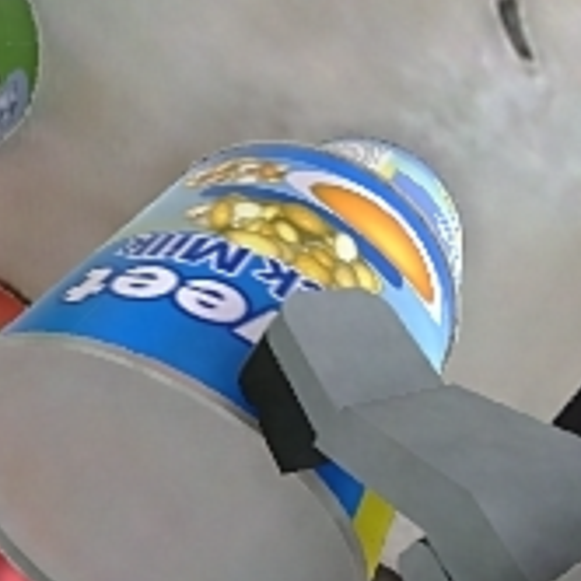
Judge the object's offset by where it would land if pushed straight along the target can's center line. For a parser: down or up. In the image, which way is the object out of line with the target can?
up
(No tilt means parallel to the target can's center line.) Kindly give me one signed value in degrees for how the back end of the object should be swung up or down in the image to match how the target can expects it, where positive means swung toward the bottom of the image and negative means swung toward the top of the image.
-14°
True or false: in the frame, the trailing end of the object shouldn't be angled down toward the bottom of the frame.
True
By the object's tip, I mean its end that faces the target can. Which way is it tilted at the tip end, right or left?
right
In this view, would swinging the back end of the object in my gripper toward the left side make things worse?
Yes
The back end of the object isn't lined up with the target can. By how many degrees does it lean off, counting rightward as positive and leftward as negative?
-6°
